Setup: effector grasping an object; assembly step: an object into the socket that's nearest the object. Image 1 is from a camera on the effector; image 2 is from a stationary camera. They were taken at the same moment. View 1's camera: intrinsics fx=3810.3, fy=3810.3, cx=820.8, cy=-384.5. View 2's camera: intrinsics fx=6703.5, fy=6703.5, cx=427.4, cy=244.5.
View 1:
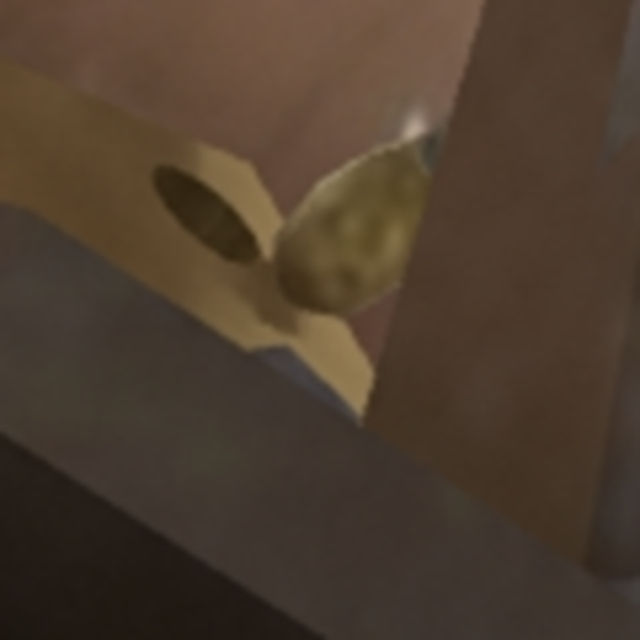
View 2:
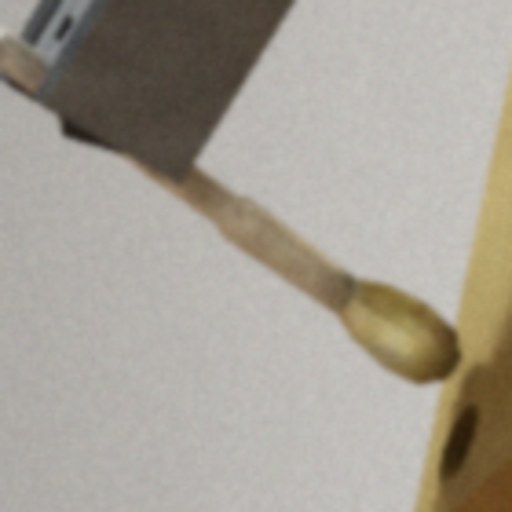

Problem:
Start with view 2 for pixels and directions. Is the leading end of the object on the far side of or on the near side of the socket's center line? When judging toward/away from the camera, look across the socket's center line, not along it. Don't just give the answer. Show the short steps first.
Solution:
View 2: leading end at (451, 368), socket at (458, 443)
View 1: leading end at (301, 297), socket at (207, 215)
Let g be the gap along the axis, d the offset away from view 2's camera, and s the offset downward in view 2
s ≈ -5.1 mm
In view 2 it looks 2.6 mm out along the axis: 0.96 g + 0.28 d = 2.6
In view 1 it looks 5.8 mm across the axis (right is positive): 0.96 d - 0.27 s = 5.8
Solving: g = 1.4 mm, d = 4.6 mm
=> far side
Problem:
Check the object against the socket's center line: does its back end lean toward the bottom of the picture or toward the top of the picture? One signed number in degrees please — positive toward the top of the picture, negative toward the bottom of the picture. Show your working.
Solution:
Leading end at (451, 368)
30 mm back along its center line: (151, 154)
If it were straight, that would be at (99, 227)
The difference has a component of 87.3 px toward the top of the picture
At about 13.16 px/mm, that's 87.3 / 13.16 = 6.6 mm
Its back end leans asin(6.6 / 30) = 13° that way, so its leading end points toward the bottom of the picture
=> 13
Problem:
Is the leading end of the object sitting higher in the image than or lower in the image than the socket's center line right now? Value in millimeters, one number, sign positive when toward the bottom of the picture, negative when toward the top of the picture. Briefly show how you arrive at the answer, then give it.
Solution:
Leading end at (451, 368), socket at (458, 443)
Gap along the axis ≈ 1.4 mm
Pushed straight in, it lands at (467, 375)
Its miss has a component of 66.8 px toward the top of the picture
Scale that way ≈ 12.98 px/mm
Offset = 66.8 / 12.98 = 5.1 mm
=> -5.1
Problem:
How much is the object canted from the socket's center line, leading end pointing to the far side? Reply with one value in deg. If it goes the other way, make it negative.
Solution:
6
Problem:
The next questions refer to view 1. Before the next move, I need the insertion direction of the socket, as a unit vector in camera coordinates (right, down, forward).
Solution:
[-0.67, 0.74, 0.12]
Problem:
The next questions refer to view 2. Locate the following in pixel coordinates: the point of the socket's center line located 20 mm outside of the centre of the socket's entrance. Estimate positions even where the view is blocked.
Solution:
(223, 350)
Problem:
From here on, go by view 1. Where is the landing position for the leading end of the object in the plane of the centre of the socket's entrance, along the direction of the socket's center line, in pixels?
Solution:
(281, 319)
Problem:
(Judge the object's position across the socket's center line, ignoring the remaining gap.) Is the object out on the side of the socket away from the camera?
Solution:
No
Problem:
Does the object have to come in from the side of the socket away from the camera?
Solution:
No
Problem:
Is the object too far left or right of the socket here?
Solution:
right
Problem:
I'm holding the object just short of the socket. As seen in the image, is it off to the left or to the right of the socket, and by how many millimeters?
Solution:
To the right, 5.8 mm
